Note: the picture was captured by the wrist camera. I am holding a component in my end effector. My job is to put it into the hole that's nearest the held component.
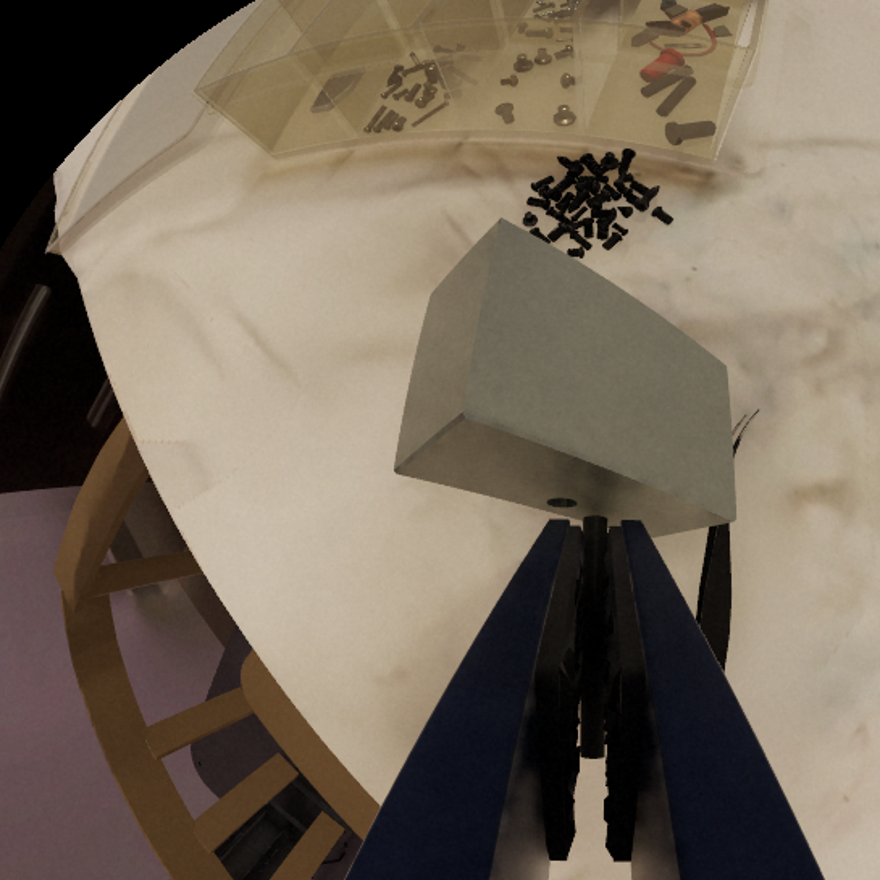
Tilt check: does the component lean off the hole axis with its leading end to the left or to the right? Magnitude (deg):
left, 1°
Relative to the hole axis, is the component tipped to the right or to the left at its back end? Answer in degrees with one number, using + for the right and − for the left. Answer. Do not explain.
+1
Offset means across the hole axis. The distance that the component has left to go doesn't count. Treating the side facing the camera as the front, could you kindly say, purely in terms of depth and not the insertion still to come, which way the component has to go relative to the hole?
Toward the front
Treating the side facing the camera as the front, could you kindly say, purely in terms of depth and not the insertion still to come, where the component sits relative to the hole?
Behind it
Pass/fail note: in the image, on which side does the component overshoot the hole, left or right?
Right
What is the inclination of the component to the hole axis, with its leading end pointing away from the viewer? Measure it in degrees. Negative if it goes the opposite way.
-1
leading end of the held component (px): [595, 519]
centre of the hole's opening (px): [561, 503]
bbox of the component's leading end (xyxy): [583, 515, 607, 522]
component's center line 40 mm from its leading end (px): [592, 729]
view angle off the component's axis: 74°
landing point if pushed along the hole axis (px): [595, 510]
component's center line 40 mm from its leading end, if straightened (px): [590, 729]
